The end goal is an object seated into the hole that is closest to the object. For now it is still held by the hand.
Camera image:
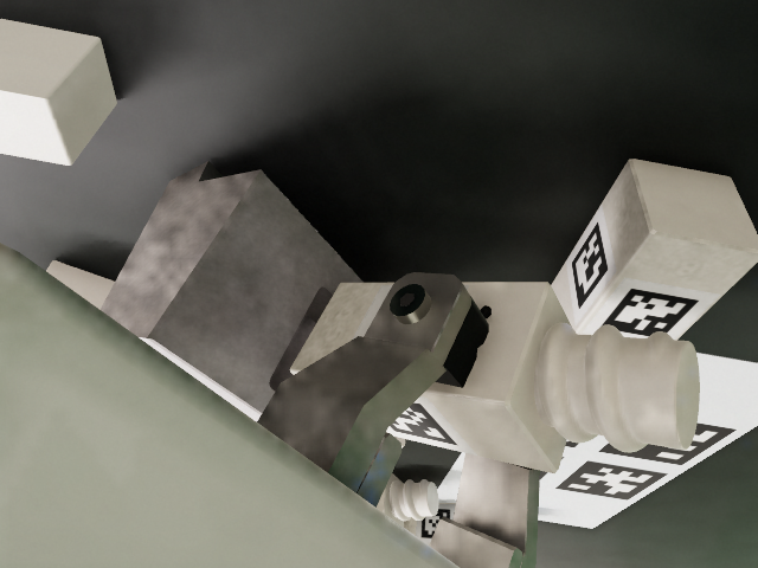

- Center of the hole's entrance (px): (329, 361)
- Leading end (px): (344, 354)
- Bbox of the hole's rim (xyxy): [266, 283, 380, 437]
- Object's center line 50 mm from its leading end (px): (501, 373)
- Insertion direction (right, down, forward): [-0.76, -0.01, 0.65]
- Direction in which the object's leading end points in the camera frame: [-0.76, 0.00, 0.65]
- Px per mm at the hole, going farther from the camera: 2.4

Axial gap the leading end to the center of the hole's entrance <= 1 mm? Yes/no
No
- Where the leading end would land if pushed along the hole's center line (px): (326, 352)

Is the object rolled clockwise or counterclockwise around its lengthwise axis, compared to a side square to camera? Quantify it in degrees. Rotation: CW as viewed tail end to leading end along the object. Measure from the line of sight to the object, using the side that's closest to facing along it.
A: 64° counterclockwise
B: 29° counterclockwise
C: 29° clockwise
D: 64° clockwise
C

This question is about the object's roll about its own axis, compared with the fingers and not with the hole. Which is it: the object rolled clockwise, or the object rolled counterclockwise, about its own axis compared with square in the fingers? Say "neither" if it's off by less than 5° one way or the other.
neither

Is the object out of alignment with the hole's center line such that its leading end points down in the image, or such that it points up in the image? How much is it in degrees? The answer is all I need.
Down, 1°

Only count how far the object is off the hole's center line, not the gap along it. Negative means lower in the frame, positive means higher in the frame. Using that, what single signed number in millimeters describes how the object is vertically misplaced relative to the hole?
+2.7 mm

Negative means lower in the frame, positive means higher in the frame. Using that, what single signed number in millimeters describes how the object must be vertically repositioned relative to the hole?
-2.7 mm

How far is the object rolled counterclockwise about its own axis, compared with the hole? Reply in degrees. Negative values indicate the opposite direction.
-4

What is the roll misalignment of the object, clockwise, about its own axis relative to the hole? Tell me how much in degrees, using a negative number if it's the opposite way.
4

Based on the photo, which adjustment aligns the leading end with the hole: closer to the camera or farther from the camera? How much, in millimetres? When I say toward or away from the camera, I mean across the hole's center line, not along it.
Farther, 2.1 mm

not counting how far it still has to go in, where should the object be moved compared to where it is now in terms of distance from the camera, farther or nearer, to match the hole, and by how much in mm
farther, 2.1 mm

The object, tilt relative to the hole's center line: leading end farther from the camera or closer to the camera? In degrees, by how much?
0°
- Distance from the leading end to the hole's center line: 3.5 mm
